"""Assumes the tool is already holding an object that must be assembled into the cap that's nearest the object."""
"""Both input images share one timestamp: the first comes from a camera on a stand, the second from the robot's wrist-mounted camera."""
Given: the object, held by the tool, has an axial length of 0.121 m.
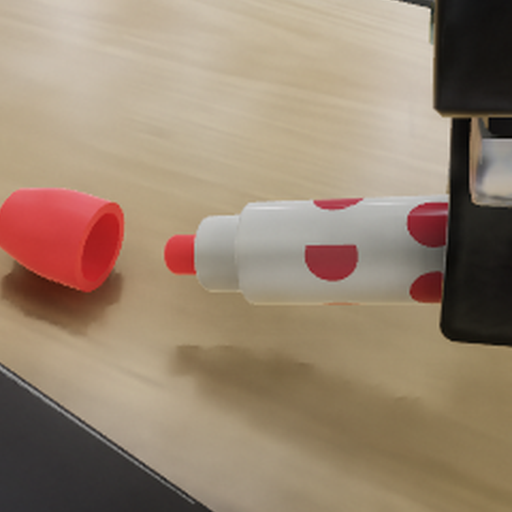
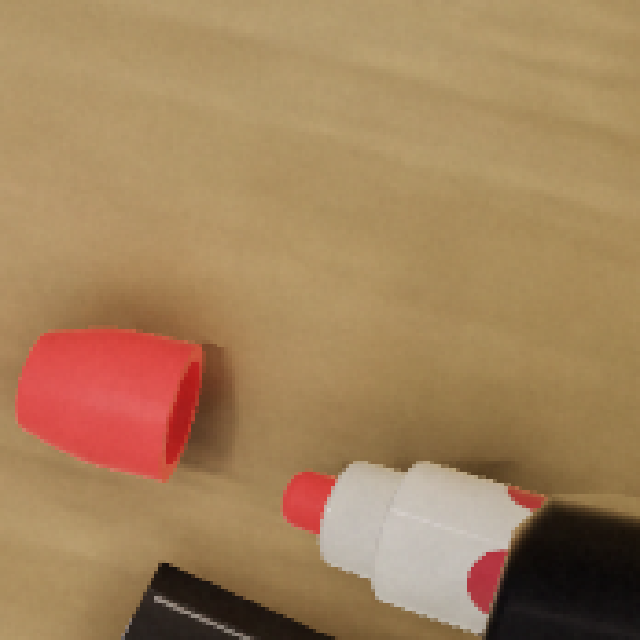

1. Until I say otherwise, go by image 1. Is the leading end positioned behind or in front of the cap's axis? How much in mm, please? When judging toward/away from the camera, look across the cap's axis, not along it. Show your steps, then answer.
Image 1: leading end at (168, 254), cap at (101, 247)
Image 2: leading end at (289, 494), cap at (182, 412)
Let g be the gap along the axis, d the offset away from image 1's camera, and s the offset downward in image 1
s ≈ -2.4 mm
In image 1 it looks 11.2 mm out along the axis: 0.9 g + 0.43 d = 11.2
In image 2 it looks 6.7 mm across the axis (down is positive): -0.99 d + 0.11 s = 6.7
Solving: g = 15.8 mm, d = -7.0 mm
Answer: 7.0 mm in front
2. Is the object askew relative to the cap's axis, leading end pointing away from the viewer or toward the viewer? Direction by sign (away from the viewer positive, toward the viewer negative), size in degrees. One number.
6
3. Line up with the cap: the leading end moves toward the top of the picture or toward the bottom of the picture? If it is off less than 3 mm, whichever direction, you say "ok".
ok
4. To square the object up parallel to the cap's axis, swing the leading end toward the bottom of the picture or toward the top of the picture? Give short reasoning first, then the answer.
Leading end at (168, 254)
30 mm back along its center line: (339, 251)
If it were straight, that would be at (334, 307)
The difference has a component of 54.4 px toward the top of the picture
At about 6.16 px/mm, that's 54.4 / 6.16 = 8.8 mm
Its rear end leans asin(8.8 / 30) = 17° that way, so its leading end points toward the bottom of the picture
Answer: up
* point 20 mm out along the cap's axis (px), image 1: (199, 278)
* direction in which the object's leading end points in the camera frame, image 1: [-0.96, 0.03, 0.28]
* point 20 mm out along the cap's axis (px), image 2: (339, 448)
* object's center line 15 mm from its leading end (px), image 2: (402, 530)
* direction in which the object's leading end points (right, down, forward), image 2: [-0.92, -0.22, 0.31]
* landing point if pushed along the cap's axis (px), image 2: (163, 466)
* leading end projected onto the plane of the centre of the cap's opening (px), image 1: (88, 229)
